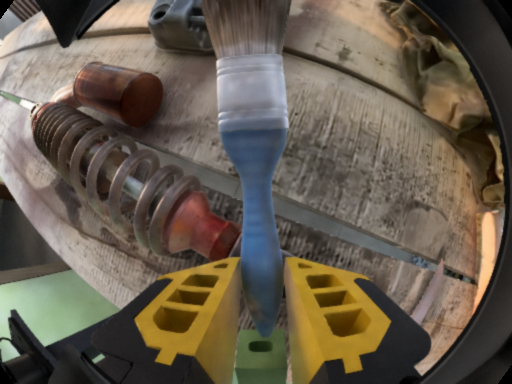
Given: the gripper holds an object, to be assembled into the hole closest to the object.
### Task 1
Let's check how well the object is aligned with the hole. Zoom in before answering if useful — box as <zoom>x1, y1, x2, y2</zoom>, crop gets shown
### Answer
<zoom>210, 270, 310, 370</zoom>
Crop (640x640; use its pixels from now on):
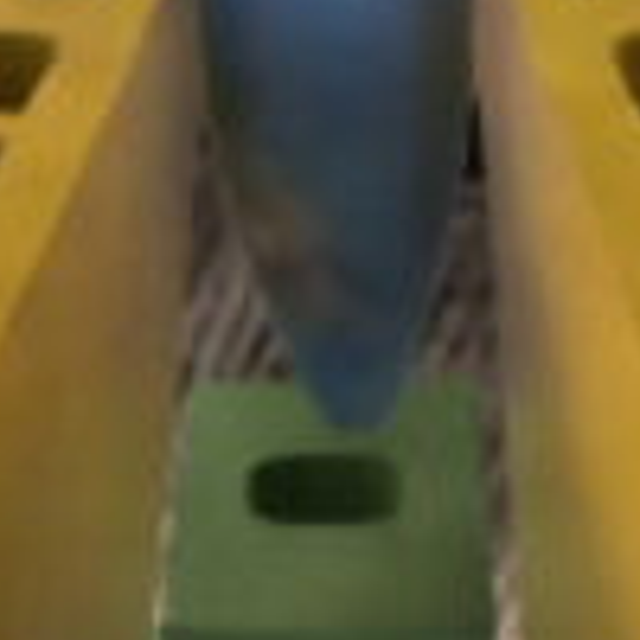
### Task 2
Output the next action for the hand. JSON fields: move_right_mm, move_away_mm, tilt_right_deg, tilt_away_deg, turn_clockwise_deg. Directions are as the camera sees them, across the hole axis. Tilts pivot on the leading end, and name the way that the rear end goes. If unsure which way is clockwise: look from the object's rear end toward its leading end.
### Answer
{"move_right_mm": -2.8, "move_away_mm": -1.3, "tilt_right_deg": 1, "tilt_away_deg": -4, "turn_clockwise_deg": 0}
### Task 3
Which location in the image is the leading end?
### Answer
(355, 426)
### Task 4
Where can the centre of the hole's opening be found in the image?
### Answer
(325, 489)
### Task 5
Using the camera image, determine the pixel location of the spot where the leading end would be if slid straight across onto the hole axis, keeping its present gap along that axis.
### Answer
(322, 439)
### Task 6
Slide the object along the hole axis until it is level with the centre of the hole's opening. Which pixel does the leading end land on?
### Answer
(357, 476)
